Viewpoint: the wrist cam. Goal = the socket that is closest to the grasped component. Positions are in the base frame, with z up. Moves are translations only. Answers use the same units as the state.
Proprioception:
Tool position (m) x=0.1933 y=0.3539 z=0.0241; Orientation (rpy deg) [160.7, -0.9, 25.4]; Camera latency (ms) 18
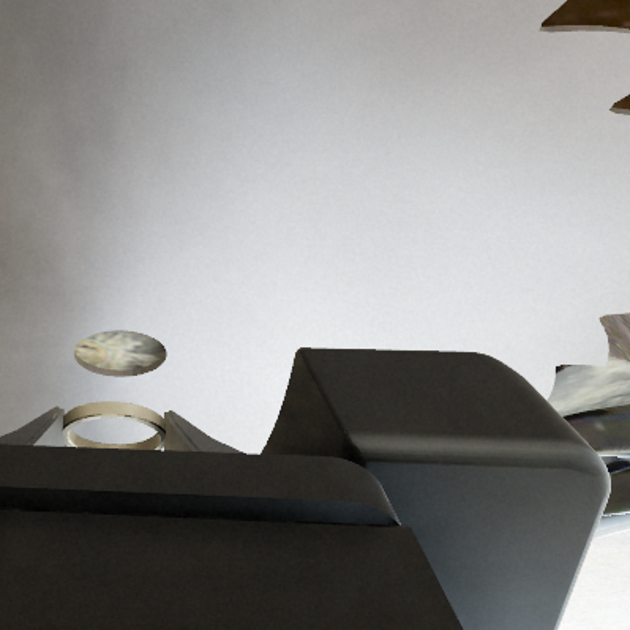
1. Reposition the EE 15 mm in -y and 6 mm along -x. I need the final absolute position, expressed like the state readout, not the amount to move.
x=0.1873 y=0.3389 z=0.0241
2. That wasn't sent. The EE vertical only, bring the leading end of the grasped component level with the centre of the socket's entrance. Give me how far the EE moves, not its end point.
x=0.0000 y=0.0000 z=-0.0215
